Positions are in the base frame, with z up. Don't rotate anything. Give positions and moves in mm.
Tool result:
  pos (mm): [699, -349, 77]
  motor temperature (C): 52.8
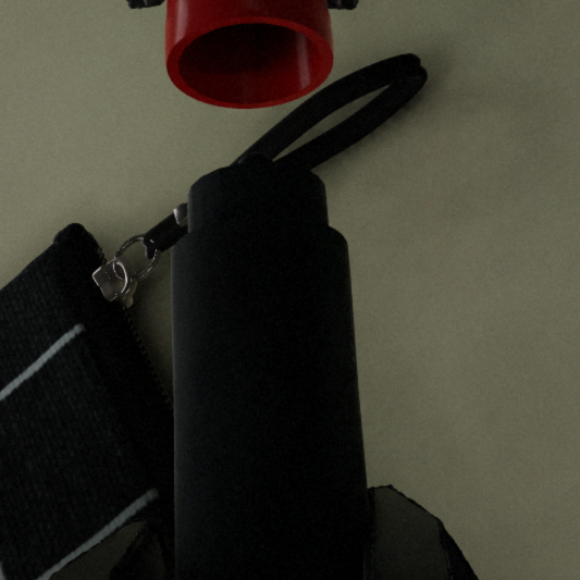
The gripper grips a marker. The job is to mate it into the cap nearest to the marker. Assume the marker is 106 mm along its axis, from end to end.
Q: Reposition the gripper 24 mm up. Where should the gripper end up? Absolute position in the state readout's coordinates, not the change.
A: [699, -349, 101]
